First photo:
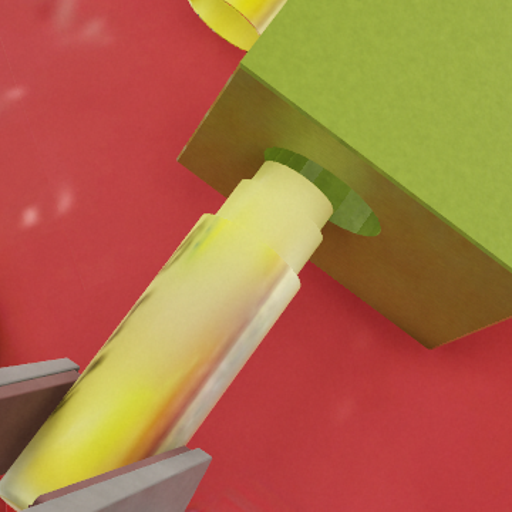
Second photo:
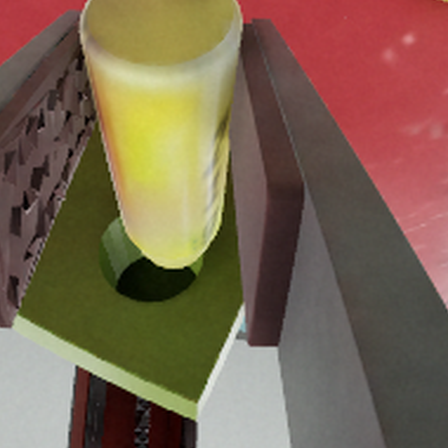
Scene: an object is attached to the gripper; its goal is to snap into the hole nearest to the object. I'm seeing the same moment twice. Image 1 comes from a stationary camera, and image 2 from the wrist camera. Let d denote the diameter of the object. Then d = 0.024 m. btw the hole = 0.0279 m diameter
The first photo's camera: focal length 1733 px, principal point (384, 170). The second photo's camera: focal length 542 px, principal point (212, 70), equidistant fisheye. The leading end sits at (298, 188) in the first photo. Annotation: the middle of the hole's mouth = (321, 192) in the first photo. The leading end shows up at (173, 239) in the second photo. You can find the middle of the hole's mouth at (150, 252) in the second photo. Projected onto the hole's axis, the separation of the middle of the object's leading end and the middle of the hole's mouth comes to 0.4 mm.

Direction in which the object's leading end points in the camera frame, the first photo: [0.56, -0.77, 0.33]
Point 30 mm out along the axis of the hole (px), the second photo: (141, 201)

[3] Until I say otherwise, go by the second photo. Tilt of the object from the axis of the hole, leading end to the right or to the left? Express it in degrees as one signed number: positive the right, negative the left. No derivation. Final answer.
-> 0

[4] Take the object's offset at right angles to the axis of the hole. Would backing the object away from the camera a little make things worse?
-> Yes

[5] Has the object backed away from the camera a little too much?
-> Yes
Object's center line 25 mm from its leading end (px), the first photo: (225, 285)
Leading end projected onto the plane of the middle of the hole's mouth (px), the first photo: (299, 186)
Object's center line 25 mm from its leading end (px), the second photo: (170, 196)

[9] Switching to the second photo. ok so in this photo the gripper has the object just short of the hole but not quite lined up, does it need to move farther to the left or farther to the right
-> farther to the left

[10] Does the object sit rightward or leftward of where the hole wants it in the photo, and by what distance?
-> Rightward, 6.6 mm
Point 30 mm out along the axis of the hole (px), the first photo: (234, 312)
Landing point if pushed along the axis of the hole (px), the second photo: (173, 239)

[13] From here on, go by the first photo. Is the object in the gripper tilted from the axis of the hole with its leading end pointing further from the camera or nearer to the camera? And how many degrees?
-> 0°
